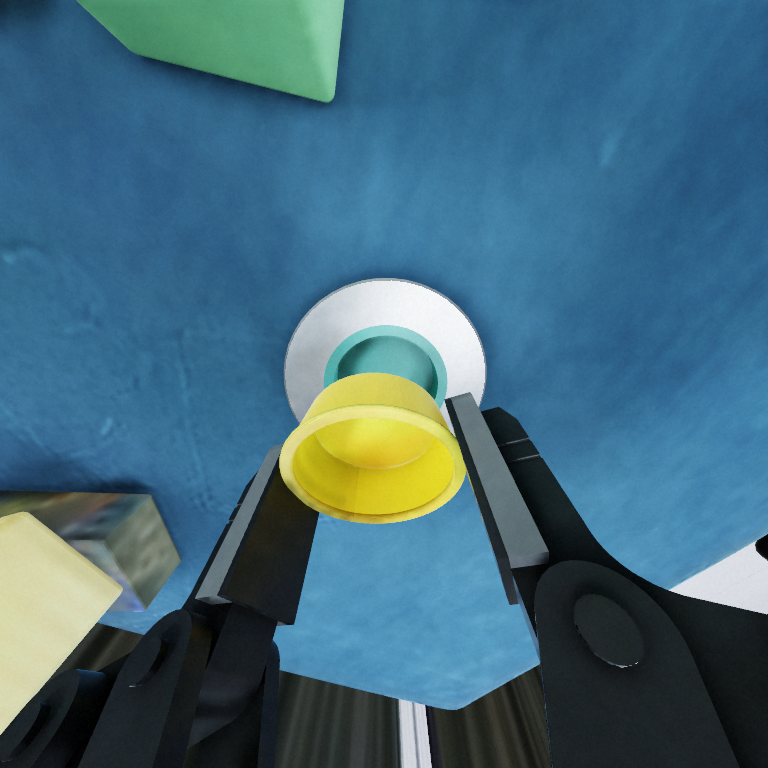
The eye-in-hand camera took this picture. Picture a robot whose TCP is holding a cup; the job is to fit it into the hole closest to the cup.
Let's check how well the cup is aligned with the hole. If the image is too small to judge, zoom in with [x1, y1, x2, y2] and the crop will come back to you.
[260, 310, 510, 560]
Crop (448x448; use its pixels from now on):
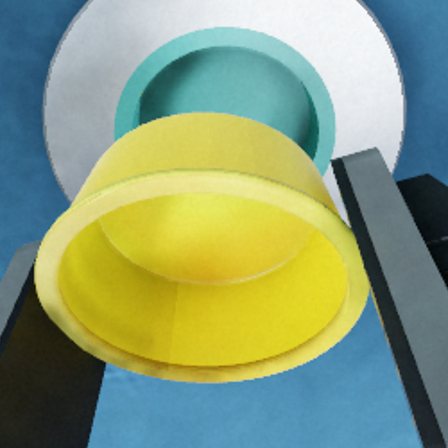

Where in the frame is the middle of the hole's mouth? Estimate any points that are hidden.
(225, 139)

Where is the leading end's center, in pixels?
(207, 208)

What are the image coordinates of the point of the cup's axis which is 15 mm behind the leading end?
(203, 279)

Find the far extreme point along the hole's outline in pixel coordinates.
(226, 219)

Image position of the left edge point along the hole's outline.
(131, 141)

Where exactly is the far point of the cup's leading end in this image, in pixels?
(210, 281)

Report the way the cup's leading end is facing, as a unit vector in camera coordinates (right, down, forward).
[0.00, -0.57, 0.82]

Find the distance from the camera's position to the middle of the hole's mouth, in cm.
10.8 cm

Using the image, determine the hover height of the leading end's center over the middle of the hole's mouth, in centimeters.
3.21 cm

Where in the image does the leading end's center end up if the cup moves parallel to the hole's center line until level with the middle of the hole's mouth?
(208, 138)

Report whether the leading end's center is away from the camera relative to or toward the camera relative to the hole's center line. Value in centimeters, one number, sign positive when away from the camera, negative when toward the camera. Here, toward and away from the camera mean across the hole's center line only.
-0.03

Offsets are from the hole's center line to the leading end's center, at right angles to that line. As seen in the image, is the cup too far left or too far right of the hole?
Too far left

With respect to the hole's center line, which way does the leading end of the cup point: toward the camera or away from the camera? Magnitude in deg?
Toward, 13°

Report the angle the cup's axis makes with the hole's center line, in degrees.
13°
